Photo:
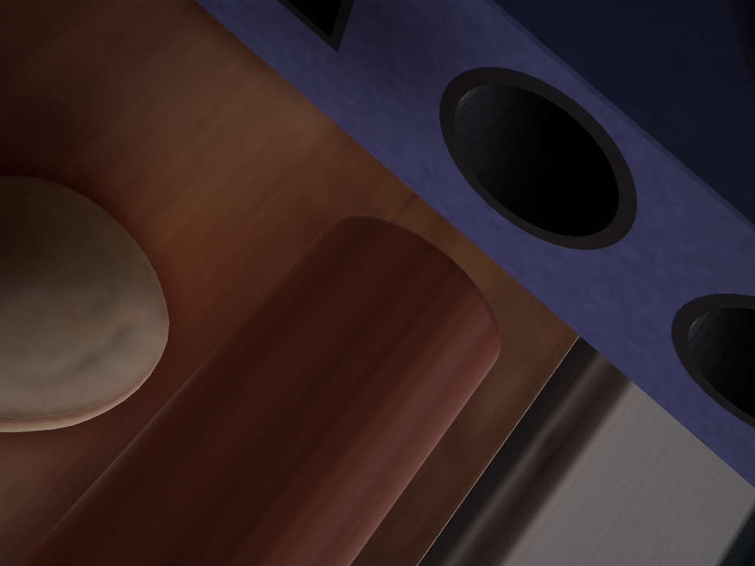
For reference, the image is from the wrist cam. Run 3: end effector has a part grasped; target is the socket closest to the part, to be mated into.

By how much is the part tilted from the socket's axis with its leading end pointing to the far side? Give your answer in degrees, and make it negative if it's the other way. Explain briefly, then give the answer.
If it were straight, the part would be seen about 67° from end-on
It's seen about 62° from end-on
Its rear end leans 67 - 62 = 5° to the near side, so its leading end points to the far side
So: 5
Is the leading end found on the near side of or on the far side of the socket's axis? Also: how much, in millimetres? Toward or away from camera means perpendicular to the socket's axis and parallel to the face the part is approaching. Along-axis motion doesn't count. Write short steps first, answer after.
Leading end at (412, 291), socket at (532, 164)
Gap along the axis ≈ 34.1 mm
Pushed straight in, it lands at (543, 142)
Its miss has a component of 23.6 px to the near side
Scale that way ≈ 3.63 px/mm
Offset = 23.6 / 3.63 = 6.5 mm
So: Near side, 6.5 mm
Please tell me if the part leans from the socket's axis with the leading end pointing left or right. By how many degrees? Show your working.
Leading end at (412, 291)
30 mm back along its center line: (285, 449)
If it were straight, that would be at (275, 447)
The difference has a component of 8.8 px right
At about 7.58 px/mm, that's 8.8 / 7.58 = 1.2 mm
Its rear end leans asin(1.2 / 30) = 2° that way, so its leading end points left
So: Left, 2°
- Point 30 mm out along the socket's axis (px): (422, 289)
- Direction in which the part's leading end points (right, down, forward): [0.58, -0.70, 0.43]
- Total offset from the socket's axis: 6.6 mm
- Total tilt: 5°
